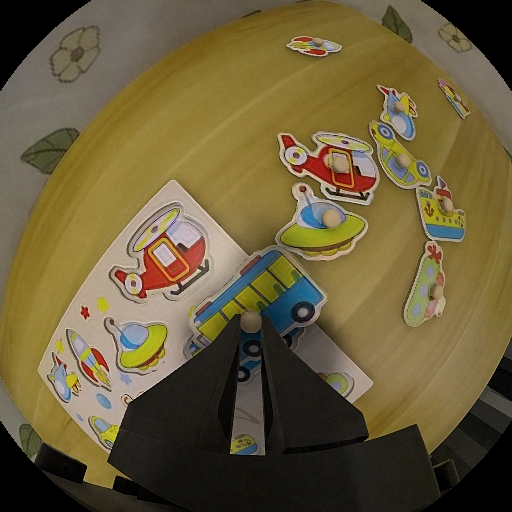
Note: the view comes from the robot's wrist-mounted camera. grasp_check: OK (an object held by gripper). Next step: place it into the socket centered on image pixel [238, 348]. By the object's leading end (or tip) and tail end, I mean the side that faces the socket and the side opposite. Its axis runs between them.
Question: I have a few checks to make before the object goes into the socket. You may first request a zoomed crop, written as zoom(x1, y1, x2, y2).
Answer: zoom(150, 170, 410, 430)
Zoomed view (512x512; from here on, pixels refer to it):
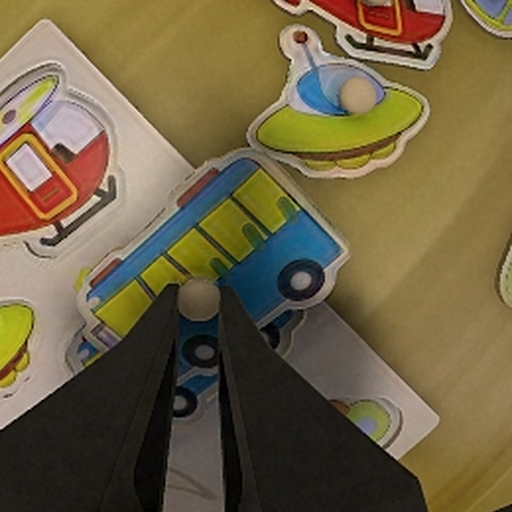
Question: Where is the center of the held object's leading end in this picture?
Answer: [201, 286]
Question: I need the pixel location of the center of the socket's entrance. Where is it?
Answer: [174, 351]
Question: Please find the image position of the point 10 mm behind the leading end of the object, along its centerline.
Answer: [200, 304]
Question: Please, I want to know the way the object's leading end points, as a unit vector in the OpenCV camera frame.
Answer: [0.02, -0.23, 0.97]
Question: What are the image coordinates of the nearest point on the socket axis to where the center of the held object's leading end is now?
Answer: [171, 364]
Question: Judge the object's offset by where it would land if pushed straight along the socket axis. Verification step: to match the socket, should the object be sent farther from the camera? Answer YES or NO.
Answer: YES
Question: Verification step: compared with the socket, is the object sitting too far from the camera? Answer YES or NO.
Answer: NO
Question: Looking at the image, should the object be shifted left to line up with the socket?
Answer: Yes
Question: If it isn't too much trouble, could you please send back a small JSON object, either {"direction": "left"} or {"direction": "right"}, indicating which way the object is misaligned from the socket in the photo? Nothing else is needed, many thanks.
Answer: {"direction": "right"}
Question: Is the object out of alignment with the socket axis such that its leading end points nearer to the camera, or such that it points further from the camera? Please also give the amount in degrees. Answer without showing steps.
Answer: Nearer, 15°
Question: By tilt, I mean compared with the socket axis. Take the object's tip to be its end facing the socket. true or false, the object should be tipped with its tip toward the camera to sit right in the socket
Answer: false
